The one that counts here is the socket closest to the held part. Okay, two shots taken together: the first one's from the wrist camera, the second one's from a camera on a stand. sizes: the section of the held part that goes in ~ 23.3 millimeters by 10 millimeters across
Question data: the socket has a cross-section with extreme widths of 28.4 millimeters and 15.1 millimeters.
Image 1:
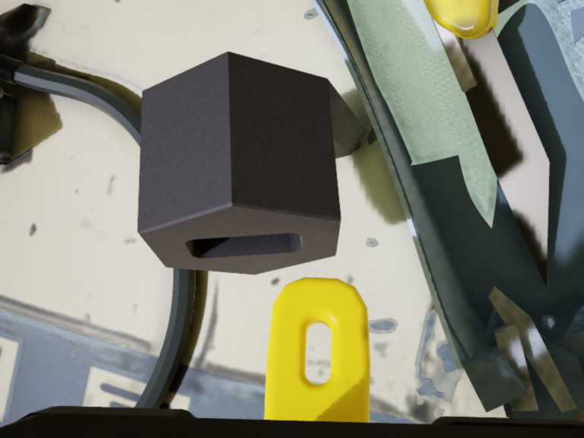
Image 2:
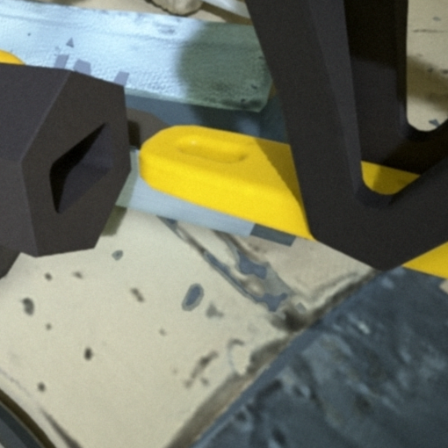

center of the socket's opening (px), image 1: [245, 246]
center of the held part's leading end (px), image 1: [320, 280]
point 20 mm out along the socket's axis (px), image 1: [247, 326]
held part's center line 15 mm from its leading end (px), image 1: [318, 341]
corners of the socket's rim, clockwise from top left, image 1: [182, 240], [301, 232], [302, 251], [194, 258]
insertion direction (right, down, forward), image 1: [-0.06, -0.93, 0.36]
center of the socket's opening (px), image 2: [84, 166]
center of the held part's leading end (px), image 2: [151, 150]
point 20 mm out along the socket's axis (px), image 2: [154, 183]
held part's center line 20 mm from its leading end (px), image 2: [220, 168]
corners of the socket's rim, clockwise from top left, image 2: [47, 166], [109, 118], [114, 166], [56, 218]
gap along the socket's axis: 9.5 mm
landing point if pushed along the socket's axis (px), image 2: [120, 144]
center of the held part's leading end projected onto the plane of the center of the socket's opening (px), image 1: [318, 244]

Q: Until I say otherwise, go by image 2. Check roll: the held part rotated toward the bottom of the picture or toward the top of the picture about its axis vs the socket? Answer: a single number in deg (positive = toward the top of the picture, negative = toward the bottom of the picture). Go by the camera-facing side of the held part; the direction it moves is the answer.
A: 0.2

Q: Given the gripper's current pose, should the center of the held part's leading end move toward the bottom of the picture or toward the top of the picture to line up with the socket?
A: down

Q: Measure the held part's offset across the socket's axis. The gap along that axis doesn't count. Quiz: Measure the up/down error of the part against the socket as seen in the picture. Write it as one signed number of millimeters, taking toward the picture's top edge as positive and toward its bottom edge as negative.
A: +8.0 mm

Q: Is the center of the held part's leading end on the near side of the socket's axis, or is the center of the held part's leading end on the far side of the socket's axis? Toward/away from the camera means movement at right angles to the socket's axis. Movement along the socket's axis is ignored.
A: far side

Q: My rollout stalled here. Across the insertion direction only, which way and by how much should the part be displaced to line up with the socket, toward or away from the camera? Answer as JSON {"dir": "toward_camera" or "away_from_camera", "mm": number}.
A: {"dir": "toward_camera", "mm": 16.5}

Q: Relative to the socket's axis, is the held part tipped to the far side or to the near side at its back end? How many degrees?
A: near side, 5.3°

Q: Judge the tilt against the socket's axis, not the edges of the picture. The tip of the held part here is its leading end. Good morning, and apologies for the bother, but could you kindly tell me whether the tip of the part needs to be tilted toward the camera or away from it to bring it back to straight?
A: Toward

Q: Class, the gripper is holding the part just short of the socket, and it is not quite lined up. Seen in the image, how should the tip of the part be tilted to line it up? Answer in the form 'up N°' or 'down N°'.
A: down 3.6°

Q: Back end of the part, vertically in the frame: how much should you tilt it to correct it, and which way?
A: 3.6°, up

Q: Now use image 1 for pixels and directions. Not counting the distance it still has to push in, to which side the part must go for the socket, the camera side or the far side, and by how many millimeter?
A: To the camera side, 1.9 mm.

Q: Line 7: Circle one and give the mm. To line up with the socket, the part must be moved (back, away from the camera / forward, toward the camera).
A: Forward, toward the camera, 1.9 mm
